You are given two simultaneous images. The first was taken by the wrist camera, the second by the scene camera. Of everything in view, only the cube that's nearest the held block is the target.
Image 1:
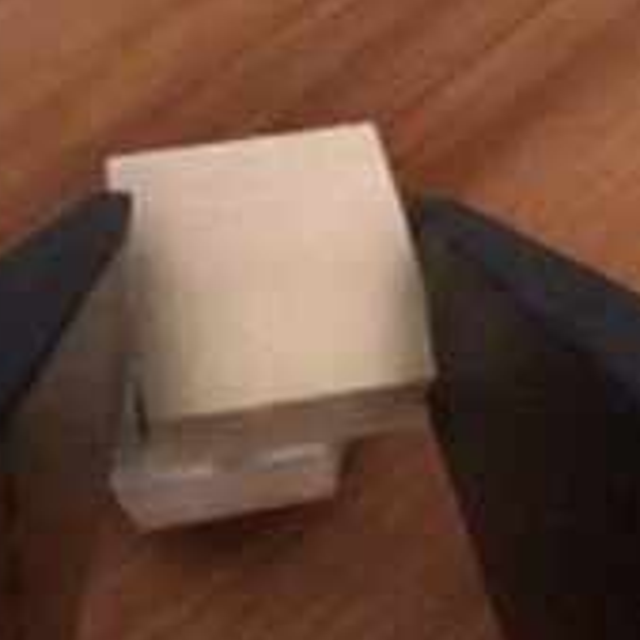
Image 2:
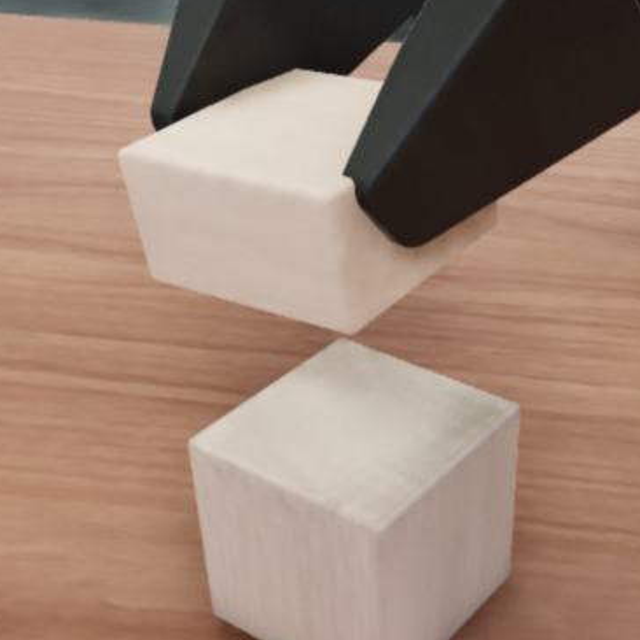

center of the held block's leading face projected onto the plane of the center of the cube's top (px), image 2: (337, 392)
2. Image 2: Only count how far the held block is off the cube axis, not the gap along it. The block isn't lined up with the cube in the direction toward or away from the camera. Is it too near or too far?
Too far
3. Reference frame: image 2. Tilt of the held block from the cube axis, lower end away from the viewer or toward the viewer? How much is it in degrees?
toward, 1°
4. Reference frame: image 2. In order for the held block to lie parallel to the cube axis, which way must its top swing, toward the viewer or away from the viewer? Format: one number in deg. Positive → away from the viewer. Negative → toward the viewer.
-1
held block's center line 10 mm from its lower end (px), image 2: (315, 170)
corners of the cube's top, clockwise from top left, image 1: (84, 266), (297, 231), (346, 453), (109, 493)
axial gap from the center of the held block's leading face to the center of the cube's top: 19 mm
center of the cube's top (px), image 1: (208, 355)
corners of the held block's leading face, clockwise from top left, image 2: (149, 281), (310, 184), (501, 224), (353, 339)
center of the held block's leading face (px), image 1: (257, 321)
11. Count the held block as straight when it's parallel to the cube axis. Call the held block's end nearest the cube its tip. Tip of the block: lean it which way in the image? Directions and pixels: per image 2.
Left
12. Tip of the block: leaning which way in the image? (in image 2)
Right
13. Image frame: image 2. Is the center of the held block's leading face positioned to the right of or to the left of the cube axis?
left
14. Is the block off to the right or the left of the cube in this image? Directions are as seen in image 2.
The left
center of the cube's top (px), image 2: (358, 420)
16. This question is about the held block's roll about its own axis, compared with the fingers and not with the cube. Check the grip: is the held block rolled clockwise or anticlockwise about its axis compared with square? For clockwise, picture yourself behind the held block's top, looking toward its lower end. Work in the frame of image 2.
anticlockwise
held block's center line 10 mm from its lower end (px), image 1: (265, 282)
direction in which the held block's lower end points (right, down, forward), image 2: [0.06, 0.81, 0.58]
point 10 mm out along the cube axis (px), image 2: (355, 349)
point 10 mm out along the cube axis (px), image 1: (204, 329)
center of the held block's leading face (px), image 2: (329, 252)
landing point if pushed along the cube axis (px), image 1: (258, 372)
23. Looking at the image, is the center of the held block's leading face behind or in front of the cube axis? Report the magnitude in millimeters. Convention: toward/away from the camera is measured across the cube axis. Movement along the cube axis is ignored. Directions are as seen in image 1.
in front, 3 mm
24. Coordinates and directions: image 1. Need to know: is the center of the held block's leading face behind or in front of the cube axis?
in front
